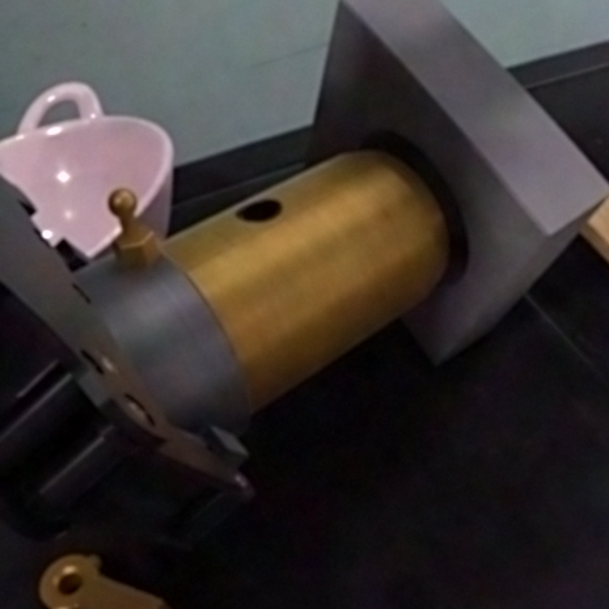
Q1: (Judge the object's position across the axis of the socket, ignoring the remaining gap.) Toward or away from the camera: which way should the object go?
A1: Toward the camera

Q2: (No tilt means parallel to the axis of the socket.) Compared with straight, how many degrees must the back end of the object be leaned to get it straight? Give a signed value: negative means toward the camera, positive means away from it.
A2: +10°
